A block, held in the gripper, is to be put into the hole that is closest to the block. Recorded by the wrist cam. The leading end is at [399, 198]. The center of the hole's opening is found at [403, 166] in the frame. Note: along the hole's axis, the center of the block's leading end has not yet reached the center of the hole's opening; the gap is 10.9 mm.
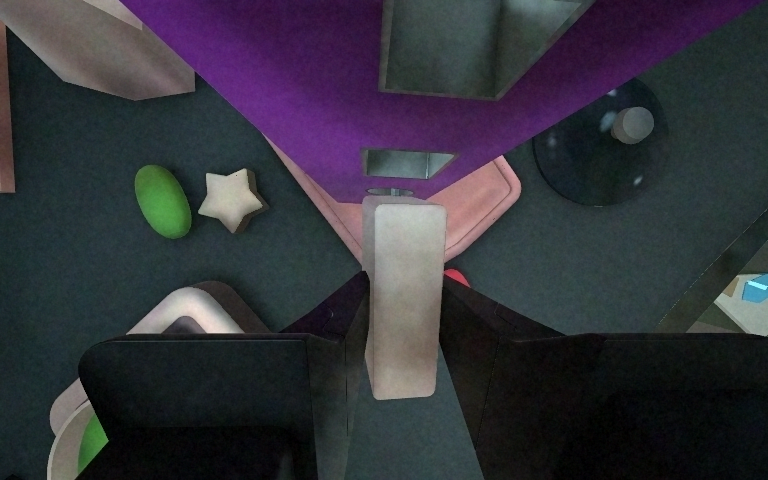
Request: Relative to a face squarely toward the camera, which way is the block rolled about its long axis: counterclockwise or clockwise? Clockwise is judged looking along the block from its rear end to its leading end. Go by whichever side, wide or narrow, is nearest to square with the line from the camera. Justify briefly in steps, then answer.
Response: Across its leading end, its midline runs from [368, 198] to [429, 198]
Square to the camera, that would run from [368, 197] to [431, 199]
So it's rolled about 15° clockwise
So: clockwise
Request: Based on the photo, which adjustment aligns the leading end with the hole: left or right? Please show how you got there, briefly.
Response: Leading end at [399, 198], hole at [403, 166]
Gap along the axis ≈ 10.9 mm
Pushed straight in, it lands at [401, 167]
Its miss has a component of 1.7 px left
Scale that way ≈ 2.83 px/mm
Offset = 1.7 / 2.83 = 0.6 mm
So: right
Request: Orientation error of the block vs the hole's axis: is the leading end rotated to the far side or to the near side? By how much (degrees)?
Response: near side, 12°
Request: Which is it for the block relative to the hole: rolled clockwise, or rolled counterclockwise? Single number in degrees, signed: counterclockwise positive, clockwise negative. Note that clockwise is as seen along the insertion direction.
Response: -9
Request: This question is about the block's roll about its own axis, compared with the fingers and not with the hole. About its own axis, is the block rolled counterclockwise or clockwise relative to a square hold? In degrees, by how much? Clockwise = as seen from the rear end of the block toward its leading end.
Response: clockwise, 9°
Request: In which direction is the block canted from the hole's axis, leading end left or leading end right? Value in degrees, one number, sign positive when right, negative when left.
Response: -1
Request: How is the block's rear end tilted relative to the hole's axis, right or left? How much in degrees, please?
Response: right, 1°
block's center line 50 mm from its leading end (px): [394, 323]
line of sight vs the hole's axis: 76°
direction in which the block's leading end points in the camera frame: [0.03, -0.97, -0.24]
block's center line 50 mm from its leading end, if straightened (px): [392, 336]
